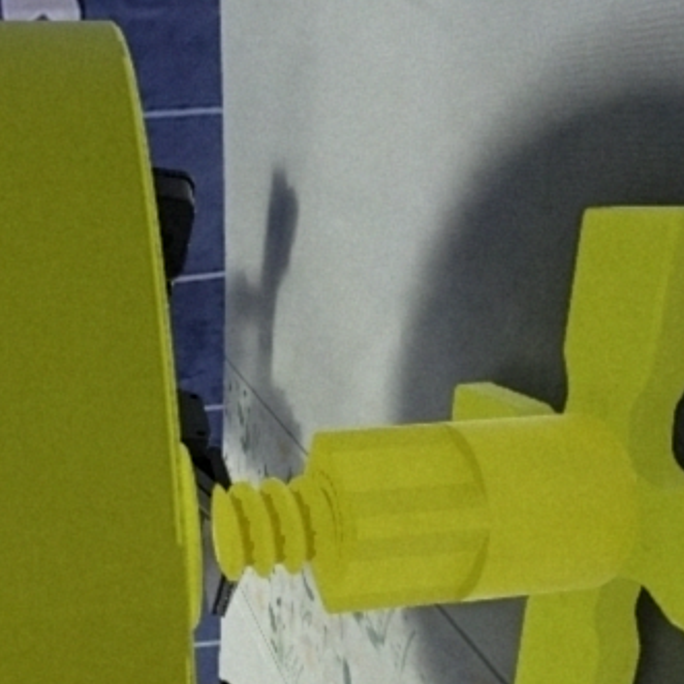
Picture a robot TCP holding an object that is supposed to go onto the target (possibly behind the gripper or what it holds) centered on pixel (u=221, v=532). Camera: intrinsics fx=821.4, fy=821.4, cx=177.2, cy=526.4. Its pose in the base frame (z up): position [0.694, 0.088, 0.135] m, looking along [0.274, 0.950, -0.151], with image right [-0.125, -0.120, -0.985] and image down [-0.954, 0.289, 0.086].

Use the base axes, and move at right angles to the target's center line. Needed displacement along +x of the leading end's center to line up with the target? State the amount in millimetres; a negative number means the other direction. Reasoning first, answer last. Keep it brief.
Move toward the bottom of the picture ≈ -0.2 mm, along [-0.96, 0.27, 0.00]
Move to the far side ≈ -3.0 mm, along [0.27, 0.96, 0.00]
x: -0.2 × -0.96 + -3.0 × 0.27 = -0.6 mm
Final answer: -0.6

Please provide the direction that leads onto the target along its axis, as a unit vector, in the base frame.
[0.00, 0.00, -1.00]

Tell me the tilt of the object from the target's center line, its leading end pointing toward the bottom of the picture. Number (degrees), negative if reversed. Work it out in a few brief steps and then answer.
Leading end at [187, 536]
30 mm back along its center line: [50, 545]
If it were straight, that would be at [50, 548]
The difference has a component of 2.8 px toward the top of the picture
At about 4.64 px/mm, that's 2.8 / 4.64 = 0.6 mm
Its back end leans asin(0.6 / 30) = 1° that way, so its leading end points toward the bottom of the picture
Final answer: 1

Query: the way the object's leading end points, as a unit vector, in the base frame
[-0.03, -0.02, -1.00]

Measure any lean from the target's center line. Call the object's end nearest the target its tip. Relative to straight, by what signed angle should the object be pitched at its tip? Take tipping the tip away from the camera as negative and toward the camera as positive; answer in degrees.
-2°

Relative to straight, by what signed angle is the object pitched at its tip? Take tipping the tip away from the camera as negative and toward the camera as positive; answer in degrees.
+2°

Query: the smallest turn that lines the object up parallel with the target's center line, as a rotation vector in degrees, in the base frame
[1, -2, 0]

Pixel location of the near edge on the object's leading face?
[201, 534]

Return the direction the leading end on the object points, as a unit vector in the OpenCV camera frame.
[0.99, -0.07, 0.12]

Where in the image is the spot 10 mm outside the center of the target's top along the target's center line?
[176, 536]

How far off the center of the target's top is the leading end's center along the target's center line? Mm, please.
7.1 mm

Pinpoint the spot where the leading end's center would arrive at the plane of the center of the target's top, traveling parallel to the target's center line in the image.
[218, 533]
